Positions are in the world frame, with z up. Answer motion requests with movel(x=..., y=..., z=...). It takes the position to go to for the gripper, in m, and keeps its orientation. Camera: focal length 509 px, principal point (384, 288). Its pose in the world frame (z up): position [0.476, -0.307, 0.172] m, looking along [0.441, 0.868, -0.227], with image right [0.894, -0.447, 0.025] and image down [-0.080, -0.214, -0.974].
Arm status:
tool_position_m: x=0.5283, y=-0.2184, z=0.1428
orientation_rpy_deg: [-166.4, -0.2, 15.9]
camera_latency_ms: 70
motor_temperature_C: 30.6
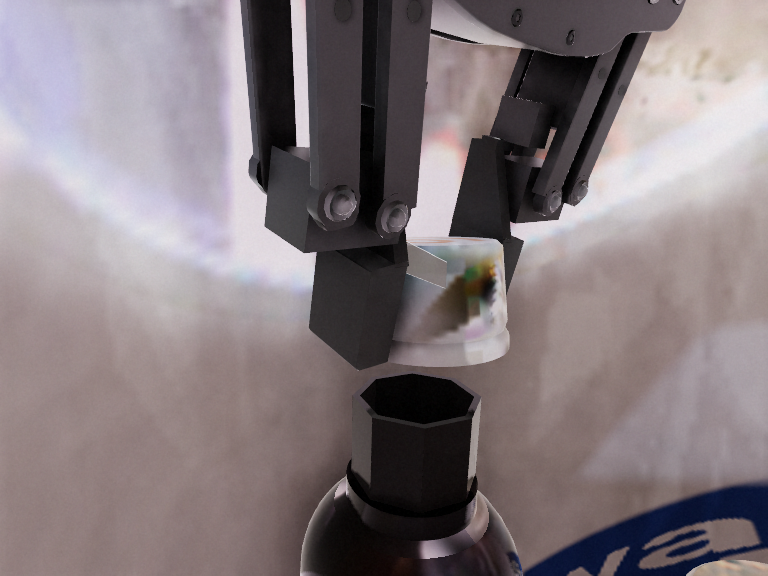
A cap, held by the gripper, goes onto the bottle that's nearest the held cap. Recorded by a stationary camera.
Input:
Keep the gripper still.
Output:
movel(x=0.5283, y=-0.2184, z=0.1428)
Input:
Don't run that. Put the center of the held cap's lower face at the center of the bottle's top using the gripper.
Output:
movel(x=0.5252, y=-0.2196, z=0.1323)
